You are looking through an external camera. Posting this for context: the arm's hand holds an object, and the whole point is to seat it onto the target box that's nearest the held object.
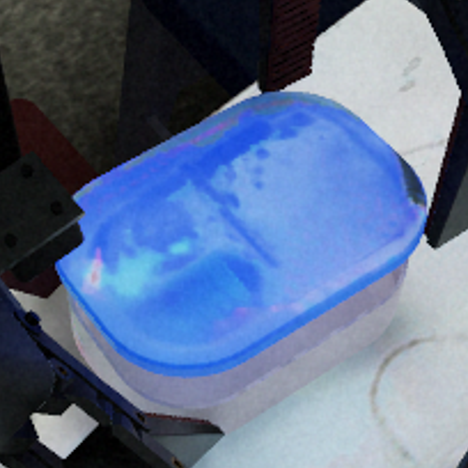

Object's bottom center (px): (239, 227)
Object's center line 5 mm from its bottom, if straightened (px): (240, 220)
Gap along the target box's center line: 24.7 mm
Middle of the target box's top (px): (238, 263)
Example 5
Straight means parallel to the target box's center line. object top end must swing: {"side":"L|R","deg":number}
{"side":"R","deg":3}
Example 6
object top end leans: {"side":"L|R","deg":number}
{"side":"L","deg":3}
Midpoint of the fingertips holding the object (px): (358, 176)
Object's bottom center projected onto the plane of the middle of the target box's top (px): (237, 262)
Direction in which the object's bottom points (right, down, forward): [0.06, 0.55, 0.83]
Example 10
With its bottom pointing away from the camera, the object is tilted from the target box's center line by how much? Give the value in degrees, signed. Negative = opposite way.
-5
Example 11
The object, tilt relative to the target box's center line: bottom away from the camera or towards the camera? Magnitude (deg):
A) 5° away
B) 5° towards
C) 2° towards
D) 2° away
B
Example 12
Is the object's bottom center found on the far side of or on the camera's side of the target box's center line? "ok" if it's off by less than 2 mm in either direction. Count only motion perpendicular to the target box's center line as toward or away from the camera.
ok
